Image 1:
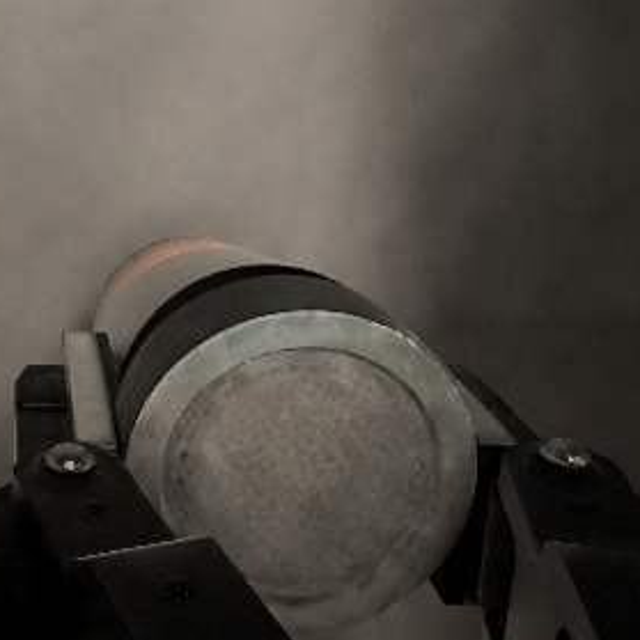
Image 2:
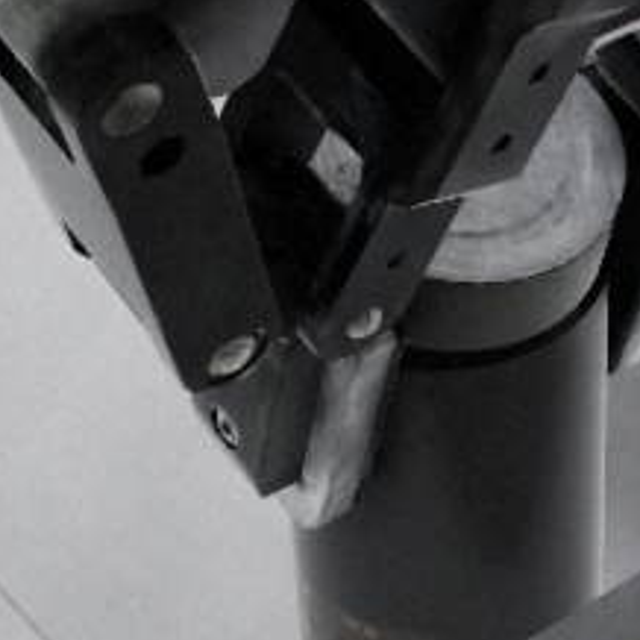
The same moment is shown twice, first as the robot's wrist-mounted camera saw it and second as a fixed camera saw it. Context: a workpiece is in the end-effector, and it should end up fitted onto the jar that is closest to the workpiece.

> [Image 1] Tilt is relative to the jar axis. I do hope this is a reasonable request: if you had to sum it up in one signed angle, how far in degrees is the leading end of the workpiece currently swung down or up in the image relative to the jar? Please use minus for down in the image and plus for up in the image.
+14°
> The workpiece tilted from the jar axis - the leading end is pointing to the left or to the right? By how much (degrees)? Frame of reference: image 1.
3 degrees left
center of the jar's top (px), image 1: (267, 418)
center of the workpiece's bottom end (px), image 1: (273, 429)
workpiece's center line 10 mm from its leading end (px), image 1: (294, 468)
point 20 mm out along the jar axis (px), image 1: (300, 455)
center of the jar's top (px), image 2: (436, 256)
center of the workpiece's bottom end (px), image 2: (432, 214)
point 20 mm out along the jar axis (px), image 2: (431, 119)
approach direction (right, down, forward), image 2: [0.04, 0.76, 0.65]
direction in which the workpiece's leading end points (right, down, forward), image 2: [-0.16, 0.63, 0.76]
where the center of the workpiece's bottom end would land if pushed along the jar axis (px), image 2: (433, 257)
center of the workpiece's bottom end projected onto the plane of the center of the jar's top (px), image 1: (264, 418)
